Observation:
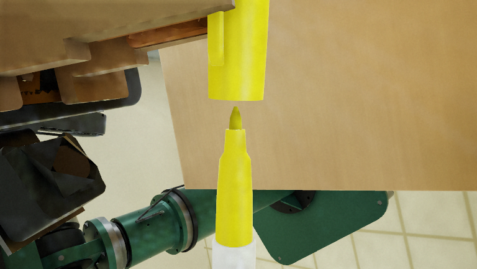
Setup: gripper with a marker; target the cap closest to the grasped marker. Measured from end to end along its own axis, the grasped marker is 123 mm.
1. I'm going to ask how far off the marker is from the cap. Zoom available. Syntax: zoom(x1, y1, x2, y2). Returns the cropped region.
zoom(180, 60, 310, 190)
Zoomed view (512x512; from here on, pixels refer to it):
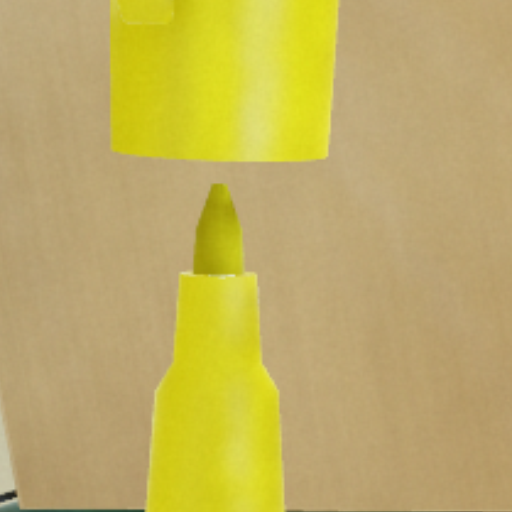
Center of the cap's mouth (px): (219,152)
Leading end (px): (219,183)
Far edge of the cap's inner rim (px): (219,145)
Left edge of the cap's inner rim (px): (124,149)
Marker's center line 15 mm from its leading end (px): (216,405)
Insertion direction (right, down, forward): [0.03, -0.98, -0.19]
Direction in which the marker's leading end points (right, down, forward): [0.01, -0.99, -0.10]
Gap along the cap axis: 2.5 mm
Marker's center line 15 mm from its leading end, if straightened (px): (212,400)
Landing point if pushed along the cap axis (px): (220,145)

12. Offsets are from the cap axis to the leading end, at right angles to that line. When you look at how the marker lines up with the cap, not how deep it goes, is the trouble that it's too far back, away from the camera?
Yes

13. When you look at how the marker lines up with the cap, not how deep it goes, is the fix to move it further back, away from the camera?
No

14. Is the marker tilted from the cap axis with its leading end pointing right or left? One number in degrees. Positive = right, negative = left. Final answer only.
-1

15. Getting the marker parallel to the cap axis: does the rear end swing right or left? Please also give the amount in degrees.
1° left

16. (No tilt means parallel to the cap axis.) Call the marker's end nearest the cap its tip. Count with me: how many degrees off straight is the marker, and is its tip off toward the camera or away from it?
5 degrees, away from the camera.

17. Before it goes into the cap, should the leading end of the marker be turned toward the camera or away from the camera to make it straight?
toward
